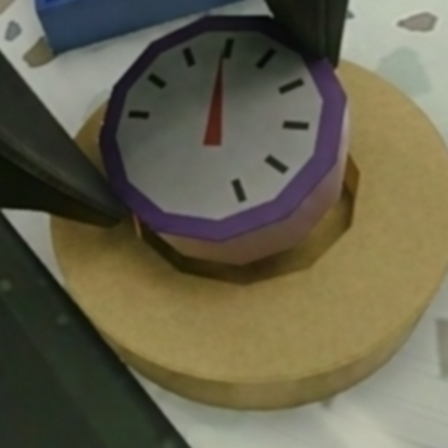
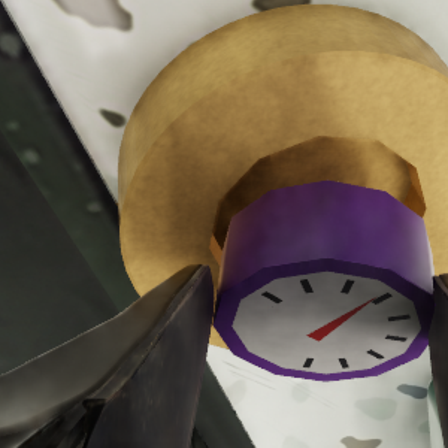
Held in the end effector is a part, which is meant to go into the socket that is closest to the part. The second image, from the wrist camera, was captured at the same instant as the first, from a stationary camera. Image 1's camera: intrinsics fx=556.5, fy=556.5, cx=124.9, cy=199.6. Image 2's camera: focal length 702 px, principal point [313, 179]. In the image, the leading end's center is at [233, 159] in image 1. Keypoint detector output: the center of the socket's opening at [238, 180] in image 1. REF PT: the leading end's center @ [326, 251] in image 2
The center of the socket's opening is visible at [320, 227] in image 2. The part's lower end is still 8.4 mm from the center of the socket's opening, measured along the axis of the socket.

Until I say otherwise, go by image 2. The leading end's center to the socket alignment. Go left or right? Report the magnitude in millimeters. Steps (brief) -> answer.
Leading end at [326, 251], socket at [320, 227]
Gap along the axis ≈ 8.4 mm
Pushed straight in, it lands at [318, 227]
Its miss has a component of 2.4 px left
Scale that way ≈ 4.22 px/mm
Offset = 2.4 / 4.22 = 0.6 mm
Final answer: 0.6 mm right
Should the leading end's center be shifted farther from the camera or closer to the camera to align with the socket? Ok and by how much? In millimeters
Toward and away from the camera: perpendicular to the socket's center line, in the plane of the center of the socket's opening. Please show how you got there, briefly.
Image 2: leading end at [326, 251], socket at [320, 227]
Image 1: leading end at [233, 159], socket at [238, 180]
Let g be the gap along the axis, d the offset away from image 2's camera, and s the offset to the right in image 2
s ≈ -0.6 mm
In image 2 it looks 5.5 mm out along the axis: 0.69 g + 0.72 d = 5.5
In image 1 it looks 4.8 mm out along the axis: 0.57 g - 0.6 d + 0.55 s = 4.8
Solving: g = 8.5 mm, d = -0.5 mm
Final answer: 0.5 mm farther
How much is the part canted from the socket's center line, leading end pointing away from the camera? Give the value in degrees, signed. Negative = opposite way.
-4
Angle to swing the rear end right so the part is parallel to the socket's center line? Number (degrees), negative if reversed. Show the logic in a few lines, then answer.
Leading end at [326, 251]
20 mm back along its center line: [326, 327]
If it were straight, that would be at [351, 317]
The difference has a component of 26.8 px left
At about 4.84 px/mm, that's 26.8 / 4.84 = 5.5 mm
Its rear end leans asin(5.5 / 20) = 16° that way, so its leading end points right
Final answer: 16
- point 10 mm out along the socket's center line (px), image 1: [236, 154]
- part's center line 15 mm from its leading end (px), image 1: [218, 130]
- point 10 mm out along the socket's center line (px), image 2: [331, 256]
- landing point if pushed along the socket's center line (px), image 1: [235, 181]
